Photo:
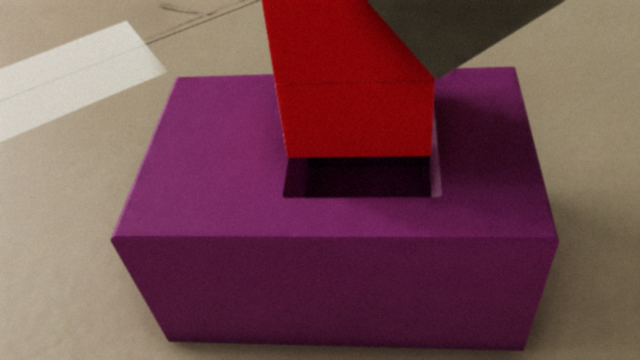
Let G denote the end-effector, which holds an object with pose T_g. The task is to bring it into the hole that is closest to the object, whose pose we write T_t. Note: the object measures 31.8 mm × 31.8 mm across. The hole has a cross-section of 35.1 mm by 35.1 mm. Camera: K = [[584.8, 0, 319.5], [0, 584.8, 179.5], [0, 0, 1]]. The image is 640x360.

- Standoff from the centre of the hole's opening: 4.8 mm
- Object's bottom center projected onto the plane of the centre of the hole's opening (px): (361, 130)

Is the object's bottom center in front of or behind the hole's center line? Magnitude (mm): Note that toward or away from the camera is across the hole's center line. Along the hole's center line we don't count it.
Behind, 4.6 mm

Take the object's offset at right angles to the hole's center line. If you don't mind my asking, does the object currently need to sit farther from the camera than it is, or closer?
closer
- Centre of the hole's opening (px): (363, 142)
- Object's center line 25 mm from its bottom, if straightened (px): (355, 23)
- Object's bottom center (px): (360, 115)
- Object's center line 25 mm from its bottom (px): (355, 18)

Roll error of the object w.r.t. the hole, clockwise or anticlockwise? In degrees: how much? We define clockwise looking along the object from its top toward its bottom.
0 degrees

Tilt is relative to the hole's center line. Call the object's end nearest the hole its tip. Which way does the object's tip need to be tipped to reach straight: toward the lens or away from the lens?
Away from the lens, by 5°.

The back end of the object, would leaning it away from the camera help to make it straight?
No
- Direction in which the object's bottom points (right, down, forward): [0.09, 0.75, 0.66]
